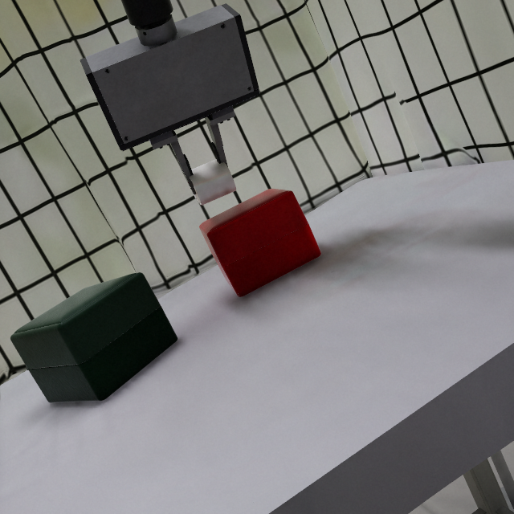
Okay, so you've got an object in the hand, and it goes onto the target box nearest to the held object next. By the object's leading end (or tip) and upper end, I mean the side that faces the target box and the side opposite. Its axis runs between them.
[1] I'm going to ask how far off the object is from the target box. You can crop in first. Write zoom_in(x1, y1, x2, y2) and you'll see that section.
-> zoom_in(140, 100, 330, 290)
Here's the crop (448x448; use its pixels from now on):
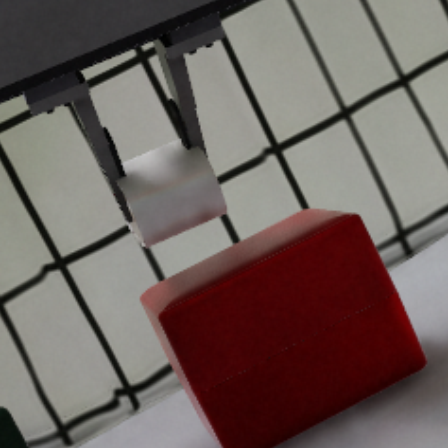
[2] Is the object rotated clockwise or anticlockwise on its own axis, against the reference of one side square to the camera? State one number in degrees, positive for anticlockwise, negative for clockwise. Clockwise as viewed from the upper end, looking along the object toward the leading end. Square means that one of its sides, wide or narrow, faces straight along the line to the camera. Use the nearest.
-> 6
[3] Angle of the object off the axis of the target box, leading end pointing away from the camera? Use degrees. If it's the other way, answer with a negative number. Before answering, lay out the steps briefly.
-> If it were straight, the object would be seen about 85° from end-on
It's seen about 76° from end-on
Its upper end leans 85 - 76 = 9° nearer to the camera, so its leading end points further from the camera
Final answer: 9
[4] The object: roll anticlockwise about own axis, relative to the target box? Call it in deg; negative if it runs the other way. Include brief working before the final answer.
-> Across its leading end, its midline runs from [138, 242] to [218, 207]
Matched to the target box, that would run from [138, 242] to [218, 208]
So it's rolled about 0°
Final answer: 0
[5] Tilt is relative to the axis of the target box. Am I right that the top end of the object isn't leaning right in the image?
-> No
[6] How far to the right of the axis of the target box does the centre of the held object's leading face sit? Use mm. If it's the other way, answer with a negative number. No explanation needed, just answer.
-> -20.6
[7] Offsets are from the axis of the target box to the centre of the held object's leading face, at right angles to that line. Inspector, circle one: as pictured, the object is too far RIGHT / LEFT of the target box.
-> Left
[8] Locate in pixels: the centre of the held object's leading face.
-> [178, 225]
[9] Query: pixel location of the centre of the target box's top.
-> [238, 251]
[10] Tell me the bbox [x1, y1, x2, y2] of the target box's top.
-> [151, 208, 337, 299]
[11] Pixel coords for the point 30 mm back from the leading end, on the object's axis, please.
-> [155, 167]
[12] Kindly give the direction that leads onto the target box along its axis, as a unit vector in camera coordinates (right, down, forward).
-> [0.43, 0.88, 0.20]
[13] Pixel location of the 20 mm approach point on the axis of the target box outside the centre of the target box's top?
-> [220, 213]
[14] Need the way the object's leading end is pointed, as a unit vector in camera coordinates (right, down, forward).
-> [0.34, 0.87, 0.35]
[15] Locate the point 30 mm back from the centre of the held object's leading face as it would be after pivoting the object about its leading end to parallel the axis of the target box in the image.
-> [150, 168]
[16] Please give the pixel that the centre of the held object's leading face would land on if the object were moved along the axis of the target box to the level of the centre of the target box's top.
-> [199, 266]
